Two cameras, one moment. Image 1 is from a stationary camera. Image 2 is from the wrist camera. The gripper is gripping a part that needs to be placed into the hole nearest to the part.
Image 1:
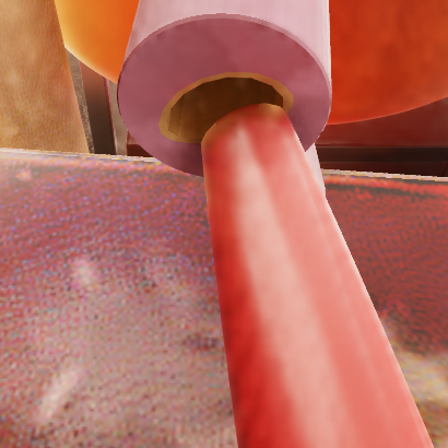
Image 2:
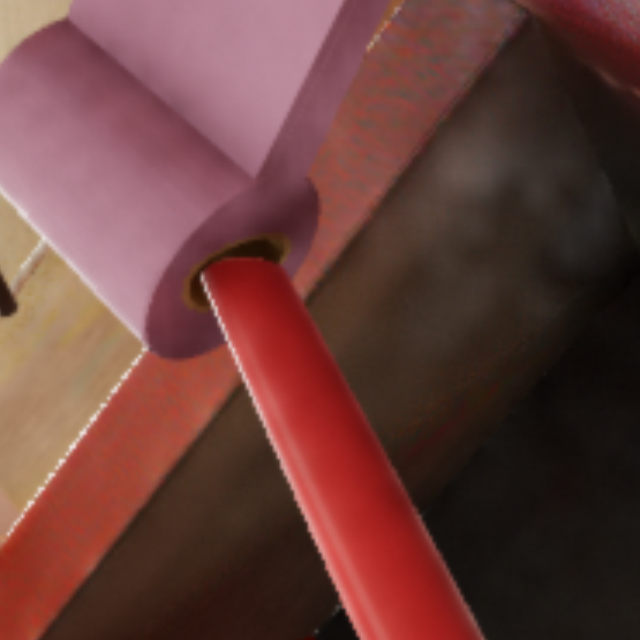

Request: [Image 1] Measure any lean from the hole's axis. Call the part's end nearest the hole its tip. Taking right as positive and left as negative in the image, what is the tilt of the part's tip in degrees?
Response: -9°
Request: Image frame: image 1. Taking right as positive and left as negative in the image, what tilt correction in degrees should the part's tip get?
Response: 9°
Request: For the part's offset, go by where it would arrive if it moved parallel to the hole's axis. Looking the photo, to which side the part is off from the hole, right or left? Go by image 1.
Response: Right
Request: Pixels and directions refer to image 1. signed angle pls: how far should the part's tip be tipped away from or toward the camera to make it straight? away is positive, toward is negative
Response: -16°
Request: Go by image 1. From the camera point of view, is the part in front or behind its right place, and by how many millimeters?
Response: Behind, 1.2 mm
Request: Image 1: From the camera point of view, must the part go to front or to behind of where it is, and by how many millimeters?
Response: To front, 1.2 mm
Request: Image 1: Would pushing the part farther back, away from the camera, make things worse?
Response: Yes
